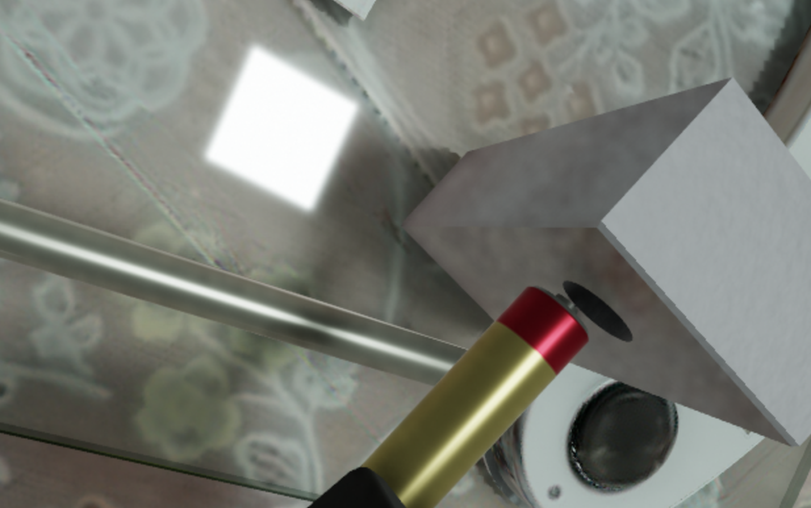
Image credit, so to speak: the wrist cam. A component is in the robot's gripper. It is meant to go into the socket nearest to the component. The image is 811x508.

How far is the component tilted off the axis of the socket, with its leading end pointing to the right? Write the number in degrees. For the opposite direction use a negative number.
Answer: 0
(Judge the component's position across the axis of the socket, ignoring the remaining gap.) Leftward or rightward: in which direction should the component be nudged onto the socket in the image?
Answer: Rightward
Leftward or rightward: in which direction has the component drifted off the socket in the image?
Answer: Leftward
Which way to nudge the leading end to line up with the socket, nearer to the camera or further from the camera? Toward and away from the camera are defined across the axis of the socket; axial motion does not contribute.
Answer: Further
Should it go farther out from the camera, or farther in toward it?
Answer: Farther out from the camera, 4.6 mm.
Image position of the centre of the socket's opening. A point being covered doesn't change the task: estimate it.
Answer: (597, 311)
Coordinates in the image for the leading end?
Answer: (567, 303)
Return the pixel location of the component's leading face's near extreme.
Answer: (572, 296)
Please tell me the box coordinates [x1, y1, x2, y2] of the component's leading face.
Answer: [539, 277, 596, 328]
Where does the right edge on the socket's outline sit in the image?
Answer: (631, 341)
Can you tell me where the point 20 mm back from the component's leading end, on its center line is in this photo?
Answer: (458, 421)
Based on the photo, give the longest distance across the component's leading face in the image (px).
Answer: 76
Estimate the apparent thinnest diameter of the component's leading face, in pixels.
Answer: 16
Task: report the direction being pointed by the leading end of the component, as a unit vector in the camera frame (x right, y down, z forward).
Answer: [0.68, -0.73, -0.01]
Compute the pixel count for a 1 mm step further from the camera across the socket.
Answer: 1.9
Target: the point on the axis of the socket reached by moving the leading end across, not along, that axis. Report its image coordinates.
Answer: (582, 327)
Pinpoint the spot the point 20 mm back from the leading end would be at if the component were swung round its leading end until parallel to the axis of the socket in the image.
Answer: (459, 421)
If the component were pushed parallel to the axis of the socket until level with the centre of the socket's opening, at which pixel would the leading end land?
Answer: (582, 286)
